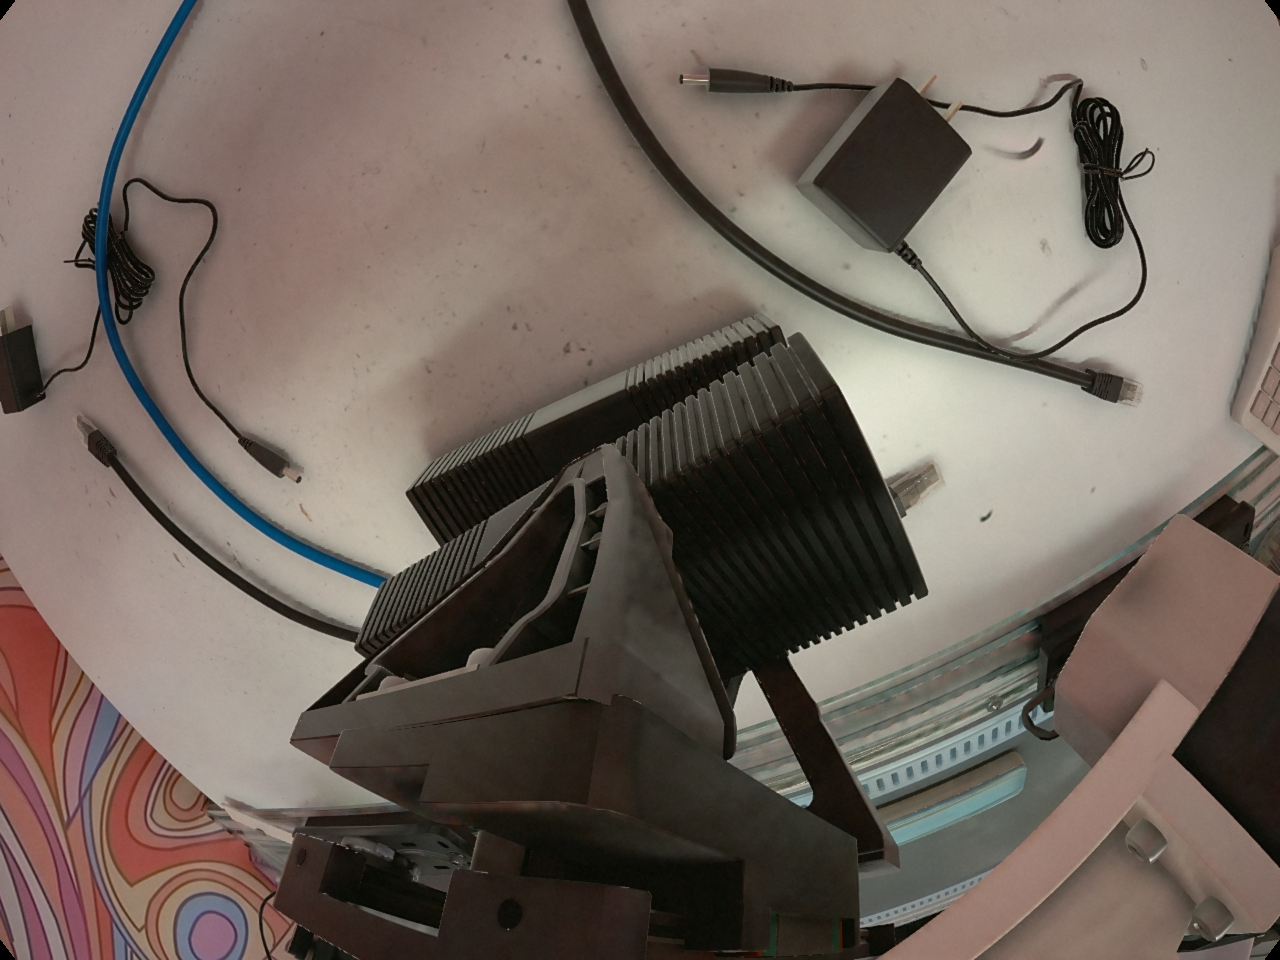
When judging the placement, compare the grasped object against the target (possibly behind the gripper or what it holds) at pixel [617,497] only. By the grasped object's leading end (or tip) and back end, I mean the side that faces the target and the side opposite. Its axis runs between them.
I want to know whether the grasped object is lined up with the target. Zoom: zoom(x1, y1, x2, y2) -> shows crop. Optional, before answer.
zoom(290, 120, 980, 810)
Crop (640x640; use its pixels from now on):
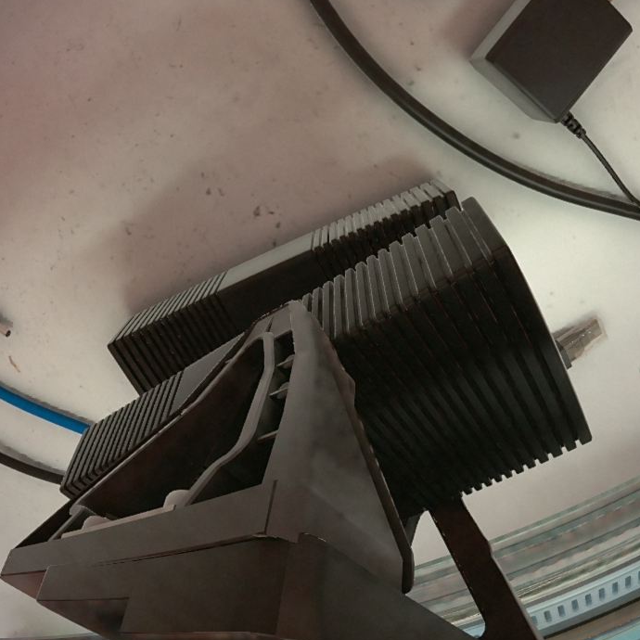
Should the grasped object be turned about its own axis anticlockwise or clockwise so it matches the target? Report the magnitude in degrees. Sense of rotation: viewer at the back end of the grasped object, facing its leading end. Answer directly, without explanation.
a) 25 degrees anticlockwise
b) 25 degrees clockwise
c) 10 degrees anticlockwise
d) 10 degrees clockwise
d
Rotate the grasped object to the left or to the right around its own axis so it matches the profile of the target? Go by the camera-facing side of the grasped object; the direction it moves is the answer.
right
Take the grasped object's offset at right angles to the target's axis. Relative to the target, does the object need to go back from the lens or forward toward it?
Back from the lens, 1 mm.
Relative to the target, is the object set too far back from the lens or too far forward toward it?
Too far forward toward the lens, 1 mm.
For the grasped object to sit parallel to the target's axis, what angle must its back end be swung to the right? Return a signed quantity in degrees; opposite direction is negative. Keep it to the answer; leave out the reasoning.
-1
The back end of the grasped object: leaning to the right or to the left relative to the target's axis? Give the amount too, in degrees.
right, 1 degree
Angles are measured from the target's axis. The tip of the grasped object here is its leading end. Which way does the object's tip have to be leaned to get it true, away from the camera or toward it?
Away
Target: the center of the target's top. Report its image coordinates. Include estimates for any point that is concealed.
[303, 350]
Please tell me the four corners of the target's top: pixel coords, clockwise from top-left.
[104, 345], [455, 187], [510, 353], [192, 470]
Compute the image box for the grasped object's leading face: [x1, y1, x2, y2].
[84, 193, 562, 527]
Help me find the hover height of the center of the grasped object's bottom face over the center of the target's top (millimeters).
38 mm
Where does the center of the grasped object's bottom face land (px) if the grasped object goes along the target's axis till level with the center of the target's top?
[312, 349]
